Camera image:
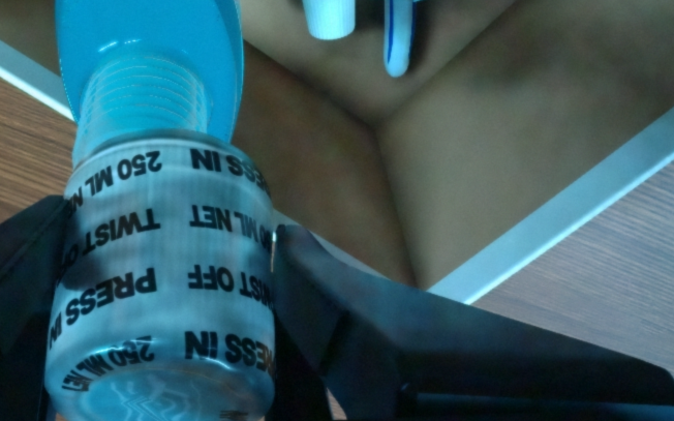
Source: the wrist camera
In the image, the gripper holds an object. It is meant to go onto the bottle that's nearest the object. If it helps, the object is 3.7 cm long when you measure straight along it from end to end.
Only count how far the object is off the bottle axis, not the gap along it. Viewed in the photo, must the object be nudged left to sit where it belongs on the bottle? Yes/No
Yes

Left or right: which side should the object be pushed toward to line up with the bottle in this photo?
left

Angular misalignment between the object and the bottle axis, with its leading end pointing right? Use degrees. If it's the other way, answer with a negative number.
-1.1

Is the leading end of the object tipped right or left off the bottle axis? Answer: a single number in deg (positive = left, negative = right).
1.1

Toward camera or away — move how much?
11 mm away from the camera.

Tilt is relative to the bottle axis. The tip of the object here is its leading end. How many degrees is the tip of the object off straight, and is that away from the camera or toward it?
13.4°, toward the camera

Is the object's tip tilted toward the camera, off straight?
Yes.
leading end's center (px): (168, 186)
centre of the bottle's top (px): (137, 181)
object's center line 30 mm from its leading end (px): (161, 360)
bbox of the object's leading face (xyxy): [72, 123, 265, 240]
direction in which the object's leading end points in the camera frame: [0.03, -0.74, 0.67]
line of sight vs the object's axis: 53.3°
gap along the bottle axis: 14 mm
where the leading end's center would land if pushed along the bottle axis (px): (171, 136)
